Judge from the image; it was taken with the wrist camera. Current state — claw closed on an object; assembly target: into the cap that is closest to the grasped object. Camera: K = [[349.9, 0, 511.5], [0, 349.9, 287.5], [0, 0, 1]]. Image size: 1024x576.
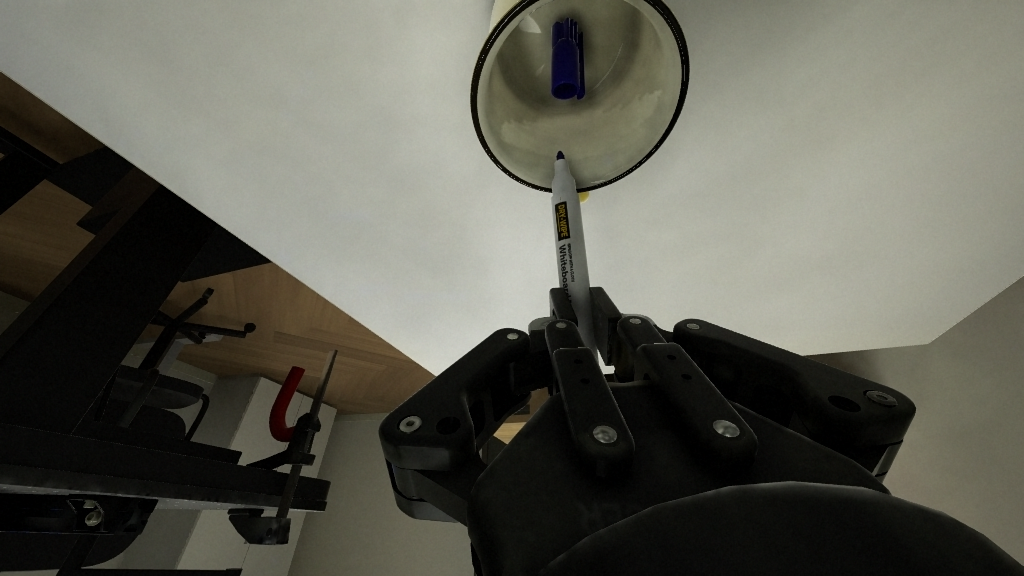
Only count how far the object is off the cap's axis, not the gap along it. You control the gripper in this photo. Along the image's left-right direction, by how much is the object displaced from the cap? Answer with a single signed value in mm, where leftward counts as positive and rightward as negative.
+3.3 mm
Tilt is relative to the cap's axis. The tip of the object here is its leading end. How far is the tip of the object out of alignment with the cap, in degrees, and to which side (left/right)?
5 degrees, left
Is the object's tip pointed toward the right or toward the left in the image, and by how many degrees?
Toward the left, 5°
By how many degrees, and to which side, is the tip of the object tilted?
5° to the left
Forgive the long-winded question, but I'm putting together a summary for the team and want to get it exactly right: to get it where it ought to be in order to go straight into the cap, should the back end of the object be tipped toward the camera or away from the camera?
Away
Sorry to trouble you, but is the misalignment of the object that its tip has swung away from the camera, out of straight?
Yes
